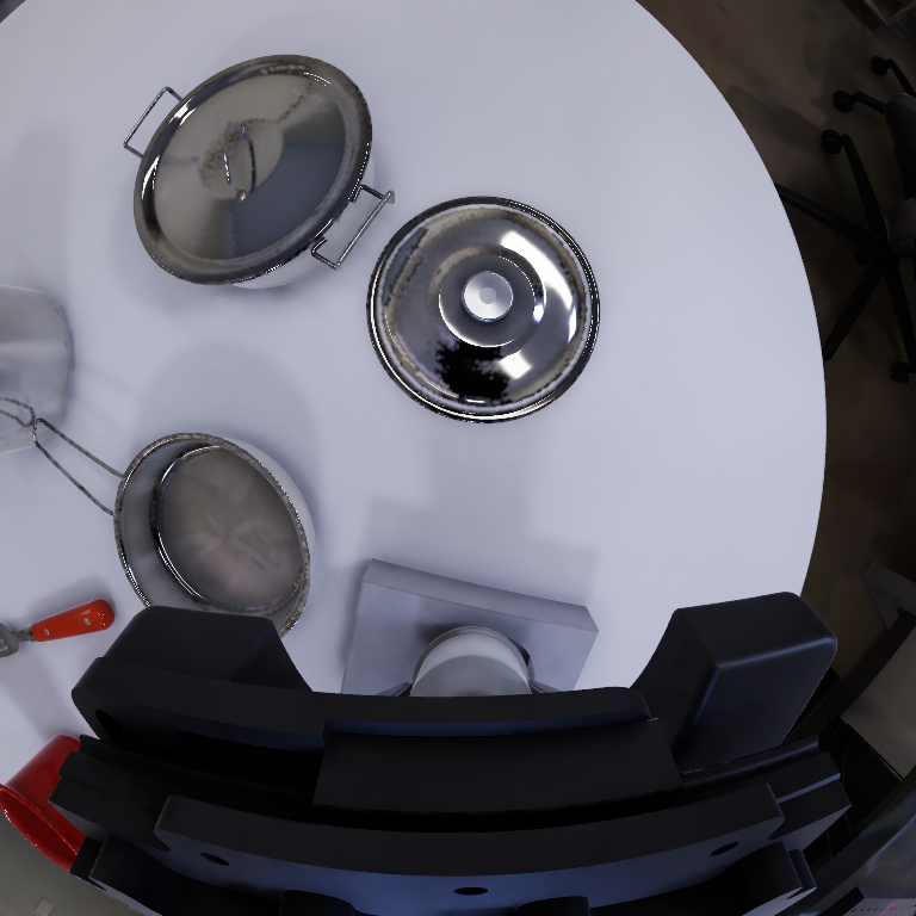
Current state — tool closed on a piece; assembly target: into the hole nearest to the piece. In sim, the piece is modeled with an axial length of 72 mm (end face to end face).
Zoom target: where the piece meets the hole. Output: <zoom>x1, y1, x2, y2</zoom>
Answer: <zoom>320, 570, 580, 830</zoom>
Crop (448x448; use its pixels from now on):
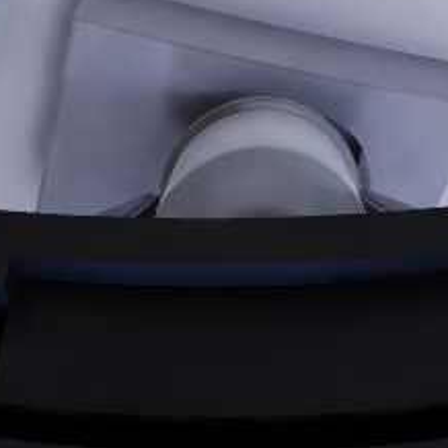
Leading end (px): x=259, y=195
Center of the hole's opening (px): x=276, y=189
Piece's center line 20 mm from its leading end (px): x=261, y=215
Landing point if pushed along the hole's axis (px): x=258, y=165
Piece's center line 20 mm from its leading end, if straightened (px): x=261, y=250
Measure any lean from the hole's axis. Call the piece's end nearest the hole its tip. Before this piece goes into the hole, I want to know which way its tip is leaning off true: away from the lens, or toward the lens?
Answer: Away from the lens
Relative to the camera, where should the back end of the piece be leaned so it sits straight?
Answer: Away from the camera
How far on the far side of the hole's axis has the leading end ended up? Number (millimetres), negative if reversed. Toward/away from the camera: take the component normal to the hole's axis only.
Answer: -8
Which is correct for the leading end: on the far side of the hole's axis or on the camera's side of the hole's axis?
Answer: Camera's side
